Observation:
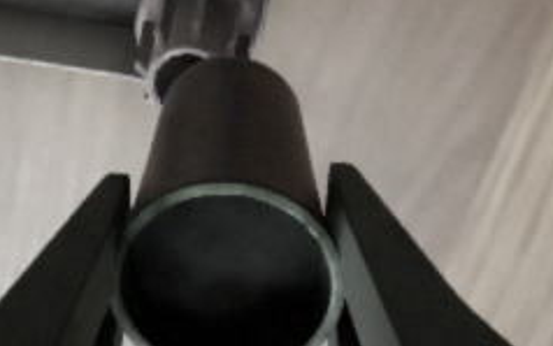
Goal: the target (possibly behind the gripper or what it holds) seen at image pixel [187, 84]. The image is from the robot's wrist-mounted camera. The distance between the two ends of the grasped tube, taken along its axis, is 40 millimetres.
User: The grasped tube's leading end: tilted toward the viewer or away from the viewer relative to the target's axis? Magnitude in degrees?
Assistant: 0°
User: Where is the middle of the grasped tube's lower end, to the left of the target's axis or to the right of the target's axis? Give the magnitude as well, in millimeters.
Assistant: 7.7 mm right
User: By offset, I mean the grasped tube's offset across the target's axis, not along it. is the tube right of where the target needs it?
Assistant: yes
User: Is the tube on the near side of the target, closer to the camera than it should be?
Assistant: No
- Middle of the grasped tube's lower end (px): (231, 116)
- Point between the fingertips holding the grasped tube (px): (227, 203)
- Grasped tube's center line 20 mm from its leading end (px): (228, 187)
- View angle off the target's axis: 28°
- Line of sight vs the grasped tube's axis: 29°
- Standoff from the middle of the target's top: 4.8 mm
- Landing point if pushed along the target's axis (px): (231, 101)
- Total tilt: 1°
